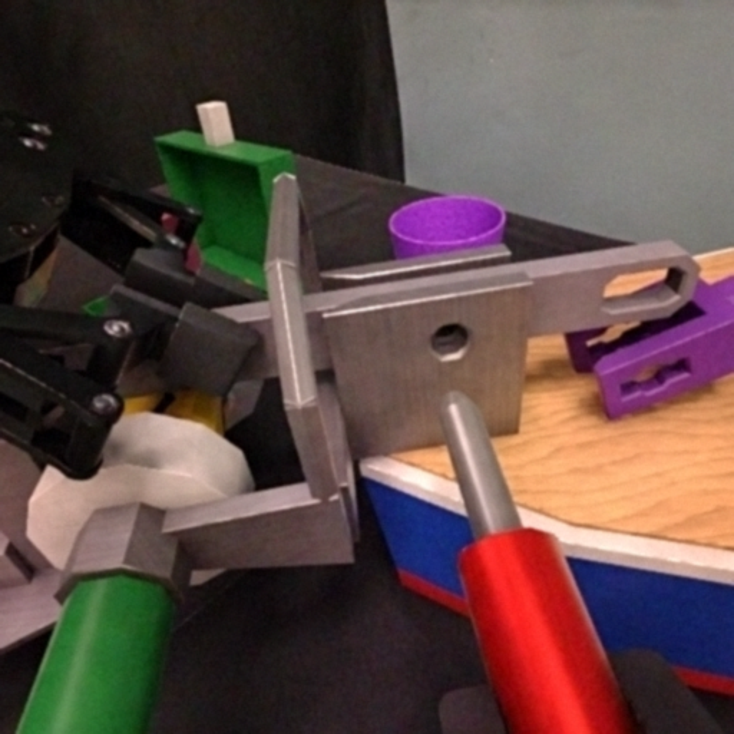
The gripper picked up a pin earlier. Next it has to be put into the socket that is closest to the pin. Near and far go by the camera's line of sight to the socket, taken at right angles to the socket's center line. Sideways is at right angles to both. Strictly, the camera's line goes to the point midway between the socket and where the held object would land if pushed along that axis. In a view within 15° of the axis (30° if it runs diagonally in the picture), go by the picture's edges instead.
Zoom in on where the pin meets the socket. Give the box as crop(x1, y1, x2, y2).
crop(310, 240, 590, 520)
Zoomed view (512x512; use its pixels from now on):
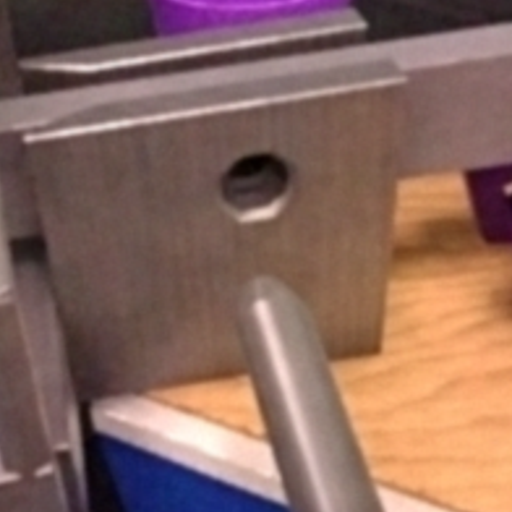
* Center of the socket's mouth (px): (257,186)
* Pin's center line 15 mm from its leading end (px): (297,396)
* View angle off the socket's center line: 38.3°
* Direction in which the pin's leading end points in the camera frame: [-0.15, -0.73, 0.66]
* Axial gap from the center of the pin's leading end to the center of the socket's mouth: 22.7 mm
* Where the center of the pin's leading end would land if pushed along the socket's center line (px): (220,175)
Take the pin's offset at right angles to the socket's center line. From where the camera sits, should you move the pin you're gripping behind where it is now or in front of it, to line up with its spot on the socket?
Behind
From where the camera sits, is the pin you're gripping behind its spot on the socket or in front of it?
In front
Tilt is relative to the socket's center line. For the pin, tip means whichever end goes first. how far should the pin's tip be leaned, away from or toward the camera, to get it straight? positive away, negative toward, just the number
+10.1°
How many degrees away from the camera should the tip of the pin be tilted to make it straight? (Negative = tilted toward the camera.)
10.1°
